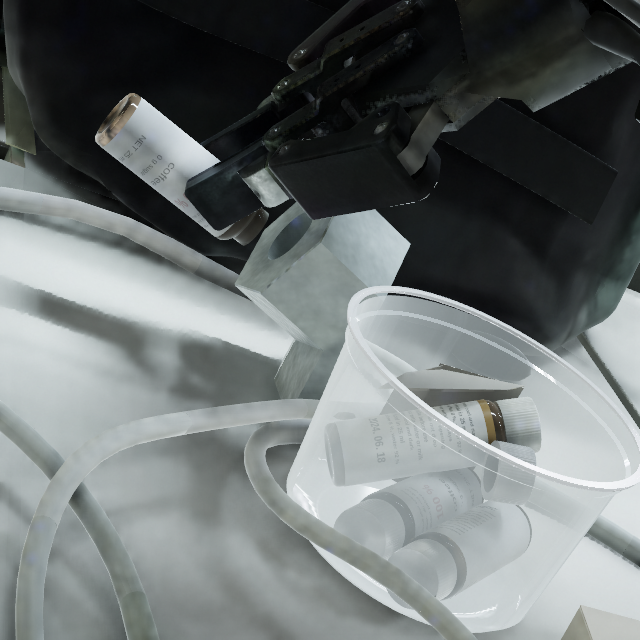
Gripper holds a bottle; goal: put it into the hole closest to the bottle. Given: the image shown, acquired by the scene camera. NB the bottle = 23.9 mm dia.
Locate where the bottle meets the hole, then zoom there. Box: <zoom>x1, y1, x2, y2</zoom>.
<zoom>120, 50, 410, 340</zoom>
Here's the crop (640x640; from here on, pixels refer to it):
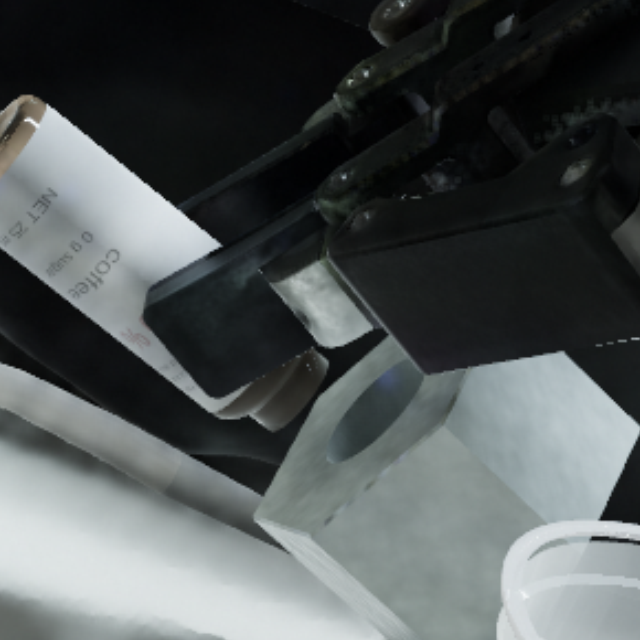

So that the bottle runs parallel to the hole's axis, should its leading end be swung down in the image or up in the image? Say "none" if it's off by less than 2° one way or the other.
Down

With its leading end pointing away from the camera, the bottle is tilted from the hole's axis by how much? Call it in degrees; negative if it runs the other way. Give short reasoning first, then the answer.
If it were straight, the bottle would be seen about 73° from end-on
It's seen about 75° from end-on
Its tail end leans 75 - 73 = 2° farther from the camera, so its leading end points closer to the camera
Answer: -2
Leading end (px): (298, 395)
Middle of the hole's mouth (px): (376, 409)
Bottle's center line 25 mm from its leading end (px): (188, 308)
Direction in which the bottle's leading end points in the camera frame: [0.74, 0.59, 0.33]
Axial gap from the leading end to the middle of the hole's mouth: 11.8 mm
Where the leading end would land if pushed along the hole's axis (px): (345, 438)
